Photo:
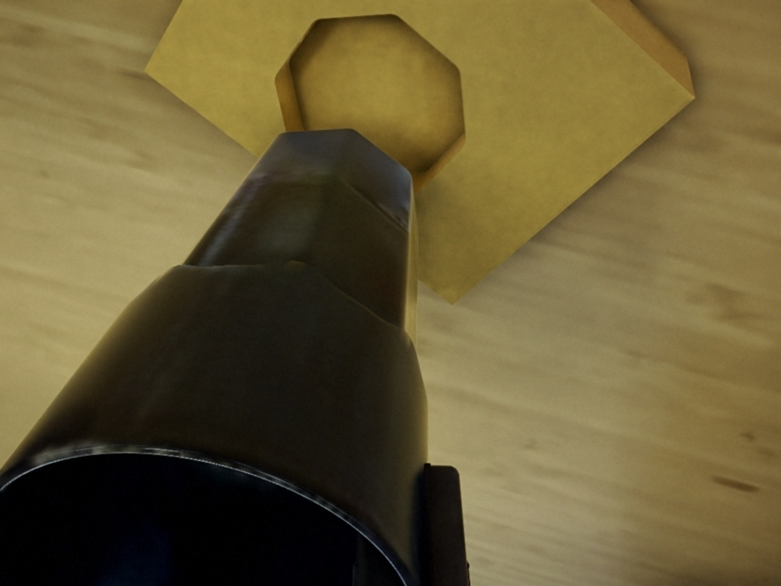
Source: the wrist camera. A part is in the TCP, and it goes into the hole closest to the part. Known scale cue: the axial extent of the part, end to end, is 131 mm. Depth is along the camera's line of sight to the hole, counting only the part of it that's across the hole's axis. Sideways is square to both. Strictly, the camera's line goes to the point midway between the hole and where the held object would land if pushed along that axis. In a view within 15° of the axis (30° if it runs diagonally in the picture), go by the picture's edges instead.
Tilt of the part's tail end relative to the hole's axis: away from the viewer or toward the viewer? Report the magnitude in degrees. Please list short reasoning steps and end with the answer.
Leading end at (331, 206)
50 mm back along its center line: (296, 308)
If it were straight, that would be at (276, 309)
The difference has a component of 9.5 px toward the viewer
At about 2.89 px/mm, that's 9.5 / 2.89 = 3.3 mm
Its tail end leans asin(3.3 / 50) = 4° that way, so its leading end points away from the viewer
Answer: 4 degrees toward
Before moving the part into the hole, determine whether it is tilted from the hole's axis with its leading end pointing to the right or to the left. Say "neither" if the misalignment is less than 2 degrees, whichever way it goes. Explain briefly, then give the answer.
Leading end at (331, 206)
50 mm back along its center line: (296, 308)
If it were straight, that would be at (276, 309)
The difference has a component of 17.1 px to the right
At about 4.01 px/mm, that's 17.1 / 4.01 = 4.3 mm
Its tail end leans asin(4.3 / 50) = 5° that way, so its leading end points to the left
Answer: Left
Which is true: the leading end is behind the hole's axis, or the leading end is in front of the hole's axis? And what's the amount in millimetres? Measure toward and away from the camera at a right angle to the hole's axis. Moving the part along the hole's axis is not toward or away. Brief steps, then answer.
Leading end at (331, 206), hole at (369, 111)
Gap along the axis ≈ 14.8 mm
Pushed straight in, it lands at (344, 182)
Its miss has a component of 74.4 px away from the viewer
Scale that way ≈ 2.84 px/mm
Offset = 74.4 / 2.84 = 26.2 mm
Answer: 26.2 mm behind
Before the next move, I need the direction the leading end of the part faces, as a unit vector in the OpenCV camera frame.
[0.11, -0.60, 0.79]
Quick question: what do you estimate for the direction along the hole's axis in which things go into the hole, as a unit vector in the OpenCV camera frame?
[0.22, -0.60, 0.77]
